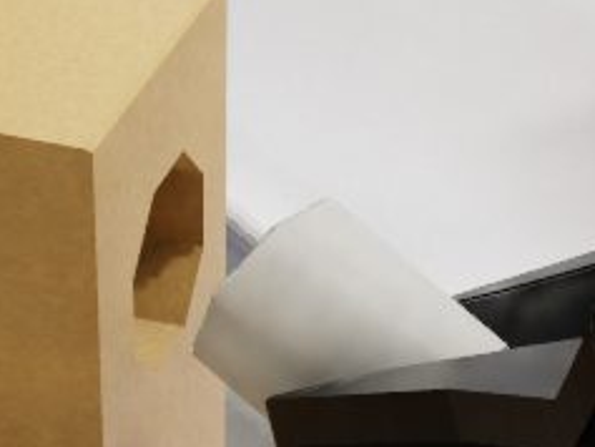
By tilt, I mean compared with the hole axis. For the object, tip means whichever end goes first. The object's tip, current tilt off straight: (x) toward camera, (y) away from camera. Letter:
y
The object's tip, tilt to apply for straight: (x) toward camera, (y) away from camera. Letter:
x
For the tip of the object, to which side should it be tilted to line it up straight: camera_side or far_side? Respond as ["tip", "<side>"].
["tip", "camera_side"]
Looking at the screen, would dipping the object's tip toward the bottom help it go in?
Yes
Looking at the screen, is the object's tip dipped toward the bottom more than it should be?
No
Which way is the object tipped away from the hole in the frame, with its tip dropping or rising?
rising
